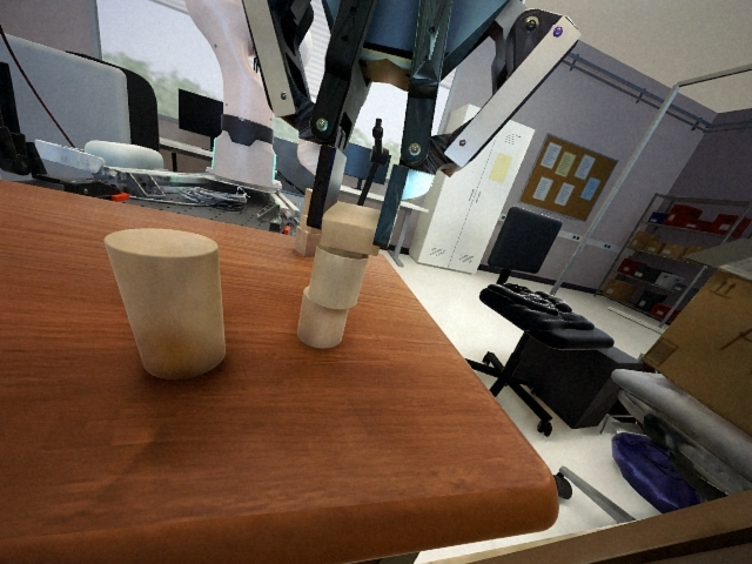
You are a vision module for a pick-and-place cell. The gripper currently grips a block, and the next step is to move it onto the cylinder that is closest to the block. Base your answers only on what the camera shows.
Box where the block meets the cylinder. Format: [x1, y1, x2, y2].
[280, 170, 400, 290]
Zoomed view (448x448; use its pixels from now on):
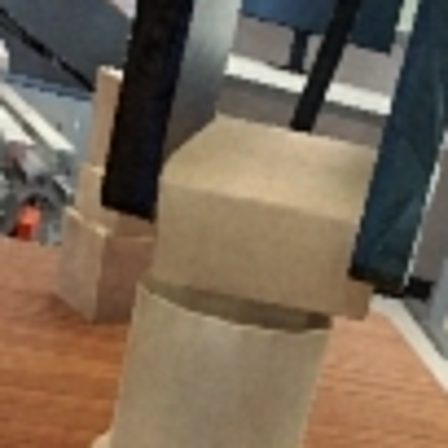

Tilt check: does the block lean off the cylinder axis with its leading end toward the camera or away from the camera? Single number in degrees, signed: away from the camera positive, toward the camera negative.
14

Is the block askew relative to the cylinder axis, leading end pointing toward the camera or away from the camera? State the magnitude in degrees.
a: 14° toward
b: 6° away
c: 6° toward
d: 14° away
d

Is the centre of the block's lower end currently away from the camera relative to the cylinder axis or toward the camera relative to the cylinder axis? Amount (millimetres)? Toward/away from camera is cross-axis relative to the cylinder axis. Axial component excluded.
Can't tell exactly from this view: somewhere between 0.0 mm and 11.0 mm away. I'd look again from closer, or from another side.

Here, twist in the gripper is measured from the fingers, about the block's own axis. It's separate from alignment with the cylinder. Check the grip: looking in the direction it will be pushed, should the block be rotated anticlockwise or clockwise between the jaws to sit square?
It should be rotated clockwise between the jaws.

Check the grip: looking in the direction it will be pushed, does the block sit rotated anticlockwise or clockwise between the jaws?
It sits rotated anticlockwise between the jaws.

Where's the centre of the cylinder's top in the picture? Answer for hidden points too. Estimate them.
x=239, y=295

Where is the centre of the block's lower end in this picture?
x=267, y=256

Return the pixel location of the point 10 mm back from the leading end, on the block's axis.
x=277, y=192

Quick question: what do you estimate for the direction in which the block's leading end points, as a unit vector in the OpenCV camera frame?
[-0.21, 0.80, 0.56]

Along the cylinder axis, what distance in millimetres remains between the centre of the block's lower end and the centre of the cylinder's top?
6.2 mm

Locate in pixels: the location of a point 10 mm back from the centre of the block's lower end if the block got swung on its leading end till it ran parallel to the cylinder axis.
x=282, y=189

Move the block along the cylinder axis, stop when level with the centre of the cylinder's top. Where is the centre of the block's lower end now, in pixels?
x=258, y=296
